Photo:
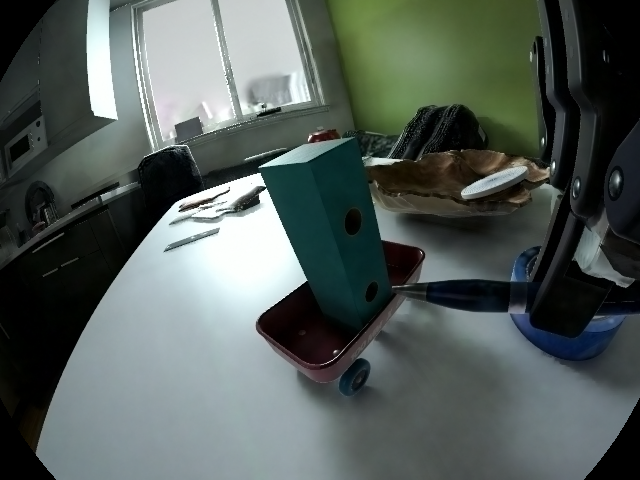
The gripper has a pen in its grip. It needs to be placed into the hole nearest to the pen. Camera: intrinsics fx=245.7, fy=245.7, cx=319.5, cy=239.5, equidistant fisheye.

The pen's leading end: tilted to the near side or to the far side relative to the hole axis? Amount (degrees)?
Near side, 1 degree
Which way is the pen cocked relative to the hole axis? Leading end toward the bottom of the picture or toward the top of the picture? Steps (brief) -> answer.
Leading end at (392, 289)
50 mm back along its center line: (522, 297)
If it were straight, that would be at (517, 326)
The difference has a component of 29.4 px toward the top of the picture
At about 3.07 px/mm, that's 29.4 / 3.07 = 9.6 mm
Its rear end leans asin(9.6 / 50) = 11° that way, so its leading end points toward the bottom of the picture
Answer: Down
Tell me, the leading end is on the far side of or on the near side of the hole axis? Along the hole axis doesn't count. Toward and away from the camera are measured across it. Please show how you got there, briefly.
Leading end at (392, 289), hole at (371, 291)
Gap along the axis ≈ 10.7 mm
Pushed straight in, it lands at (370, 281)
Its miss has a component of 4.2 px to the near side
Scale that way ≈ 1.15 px/mm
Offset = 4.2 / 1.15 = 3.7 mm
Answer: Near side
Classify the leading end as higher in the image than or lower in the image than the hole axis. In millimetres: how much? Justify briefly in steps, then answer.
Leading end at (392, 289), hole at (371, 291)
Gap along the axis ≈ 10.7 mm
Pushed straight in, it lands at (370, 281)
Its miss has a component of 9.1 px toward the top of the picture
Scale that way ≈ 2.36 px/mm
Offset = 9.1 / 2.36 = 3.9 mm
Answer: Higher, 3.9 mm
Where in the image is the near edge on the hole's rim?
(366, 290)
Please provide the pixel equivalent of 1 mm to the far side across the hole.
1.1
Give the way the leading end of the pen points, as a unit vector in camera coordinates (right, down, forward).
[-0.76, 0.01, 0.66]
